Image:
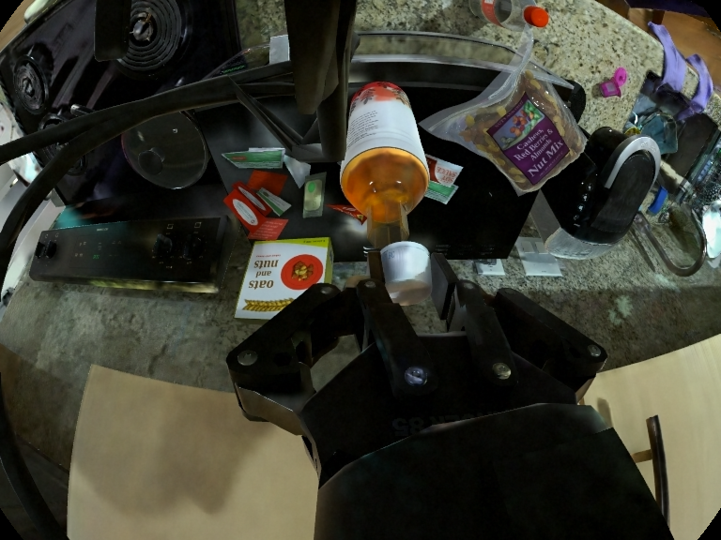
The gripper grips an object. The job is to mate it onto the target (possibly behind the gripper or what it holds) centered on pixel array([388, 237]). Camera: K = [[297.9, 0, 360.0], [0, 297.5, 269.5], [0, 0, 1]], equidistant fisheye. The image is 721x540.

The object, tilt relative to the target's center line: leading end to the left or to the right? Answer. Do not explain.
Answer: Right
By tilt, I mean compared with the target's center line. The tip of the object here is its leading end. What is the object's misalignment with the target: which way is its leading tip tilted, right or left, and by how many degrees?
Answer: Right, 2 degrees
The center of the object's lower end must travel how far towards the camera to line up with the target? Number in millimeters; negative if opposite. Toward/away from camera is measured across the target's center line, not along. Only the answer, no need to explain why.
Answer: 4.2
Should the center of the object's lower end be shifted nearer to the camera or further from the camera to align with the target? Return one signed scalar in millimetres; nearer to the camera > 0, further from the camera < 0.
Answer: 4.2
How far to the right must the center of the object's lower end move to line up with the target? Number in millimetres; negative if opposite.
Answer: -8.0
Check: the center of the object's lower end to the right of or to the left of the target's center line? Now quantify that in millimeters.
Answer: 8.0 mm right
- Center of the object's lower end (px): [403, 258]
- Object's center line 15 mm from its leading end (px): [404, 279]
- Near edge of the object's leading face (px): [402, 241]
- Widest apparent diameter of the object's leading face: 52 px
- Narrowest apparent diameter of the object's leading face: 31 px
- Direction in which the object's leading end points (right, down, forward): [0.04, -0.82, 0.57]
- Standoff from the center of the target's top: 13.7 mm
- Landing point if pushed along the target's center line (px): [401, 240]
